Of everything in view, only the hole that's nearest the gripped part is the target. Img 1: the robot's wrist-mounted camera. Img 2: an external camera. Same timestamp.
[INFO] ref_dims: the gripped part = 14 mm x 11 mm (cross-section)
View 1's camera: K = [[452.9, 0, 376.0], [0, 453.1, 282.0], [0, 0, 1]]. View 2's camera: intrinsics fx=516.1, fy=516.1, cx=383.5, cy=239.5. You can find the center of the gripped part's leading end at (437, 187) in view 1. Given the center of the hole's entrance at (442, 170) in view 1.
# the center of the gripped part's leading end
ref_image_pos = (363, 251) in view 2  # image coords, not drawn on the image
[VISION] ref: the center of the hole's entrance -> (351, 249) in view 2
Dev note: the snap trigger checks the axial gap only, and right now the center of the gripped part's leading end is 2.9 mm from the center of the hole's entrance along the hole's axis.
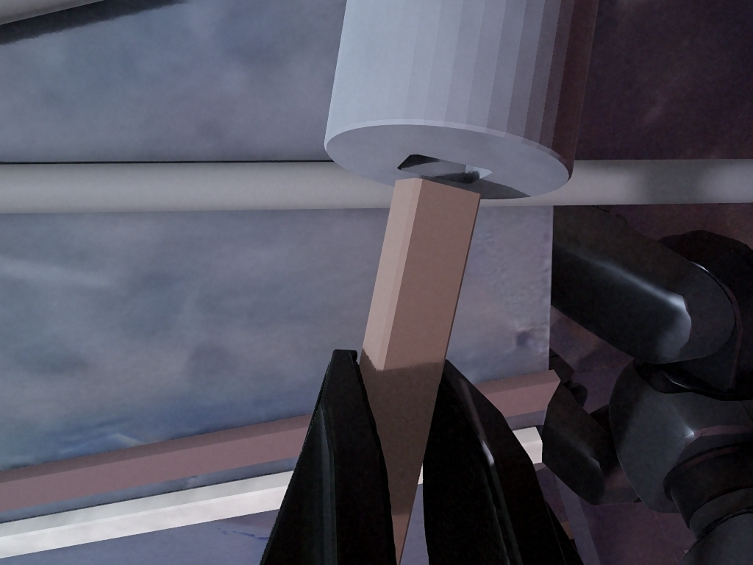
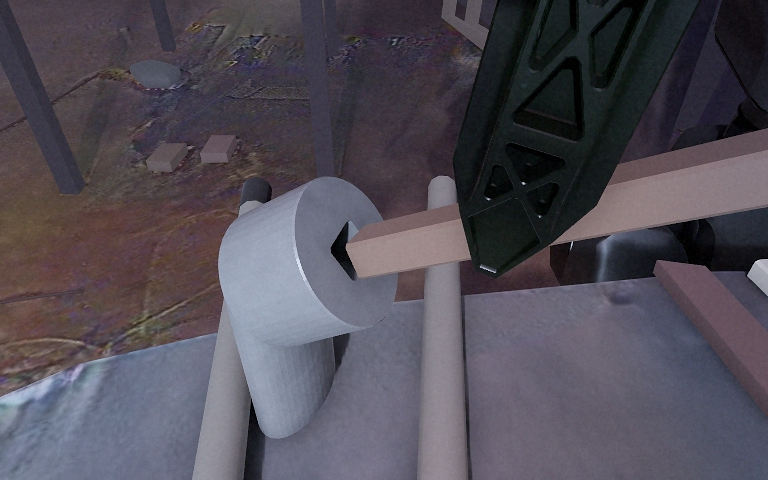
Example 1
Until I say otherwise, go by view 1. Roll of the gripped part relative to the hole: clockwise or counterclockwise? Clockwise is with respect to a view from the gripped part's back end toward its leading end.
Clockwise
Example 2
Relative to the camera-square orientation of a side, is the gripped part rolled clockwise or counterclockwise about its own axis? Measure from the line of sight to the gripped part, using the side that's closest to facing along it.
Clockwise
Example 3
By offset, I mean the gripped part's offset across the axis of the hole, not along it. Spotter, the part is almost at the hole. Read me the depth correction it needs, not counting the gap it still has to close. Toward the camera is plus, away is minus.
+1.8 mm
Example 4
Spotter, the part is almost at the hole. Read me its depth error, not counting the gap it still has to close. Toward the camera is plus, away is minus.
-1.8 mm
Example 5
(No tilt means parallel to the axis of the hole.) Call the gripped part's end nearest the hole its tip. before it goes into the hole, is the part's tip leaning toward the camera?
yes
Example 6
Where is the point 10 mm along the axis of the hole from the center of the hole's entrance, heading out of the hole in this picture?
(434, 222)
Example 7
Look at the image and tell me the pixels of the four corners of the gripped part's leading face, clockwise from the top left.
(393, 180), (417, 177), (484, 194), (454, 195)
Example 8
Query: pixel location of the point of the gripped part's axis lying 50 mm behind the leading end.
(386, 433)
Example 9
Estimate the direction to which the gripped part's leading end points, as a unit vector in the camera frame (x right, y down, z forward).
[0.20, -0.98, -0.10]
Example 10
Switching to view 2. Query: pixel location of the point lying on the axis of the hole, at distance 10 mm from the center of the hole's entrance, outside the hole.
(379, 239)
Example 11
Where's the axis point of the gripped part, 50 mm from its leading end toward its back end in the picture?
(539, 214)
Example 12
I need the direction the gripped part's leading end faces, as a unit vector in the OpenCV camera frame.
[-0.84, 0.18, 0.51]
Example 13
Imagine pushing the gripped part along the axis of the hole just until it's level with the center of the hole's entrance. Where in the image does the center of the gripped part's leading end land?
(355, 254)
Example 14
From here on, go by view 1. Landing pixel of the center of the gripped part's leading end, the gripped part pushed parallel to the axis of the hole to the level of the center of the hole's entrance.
(440, 172)
